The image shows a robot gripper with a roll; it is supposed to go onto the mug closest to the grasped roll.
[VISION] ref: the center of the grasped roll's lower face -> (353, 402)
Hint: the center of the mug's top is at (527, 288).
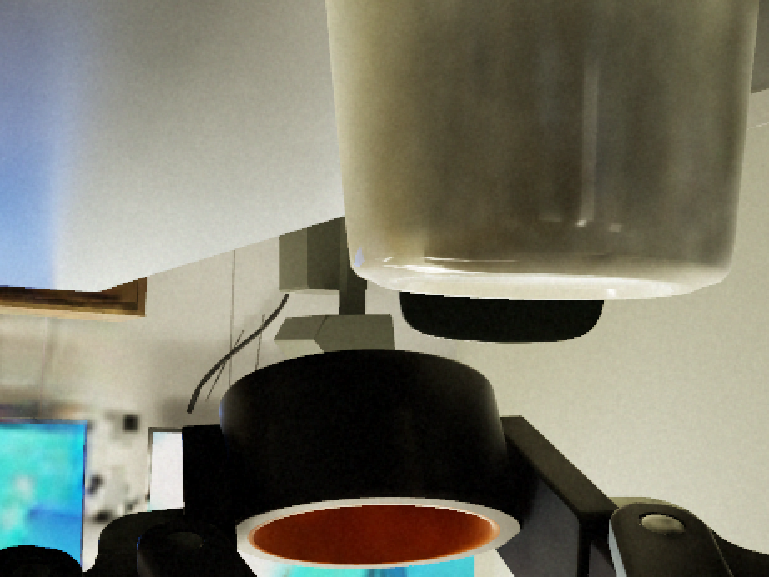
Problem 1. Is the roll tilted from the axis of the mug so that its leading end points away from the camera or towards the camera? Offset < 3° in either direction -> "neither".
away

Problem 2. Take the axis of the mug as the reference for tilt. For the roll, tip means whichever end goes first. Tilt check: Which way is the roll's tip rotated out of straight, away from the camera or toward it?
The tip is rotated 22.7° away from the camera.
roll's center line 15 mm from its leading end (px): (362, 489)
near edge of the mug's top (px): (544, 271)
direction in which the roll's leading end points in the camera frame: [0.01, -0.84, 0.54]
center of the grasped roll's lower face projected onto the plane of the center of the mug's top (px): (356, 282)
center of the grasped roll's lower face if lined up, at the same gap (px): (528, 413)
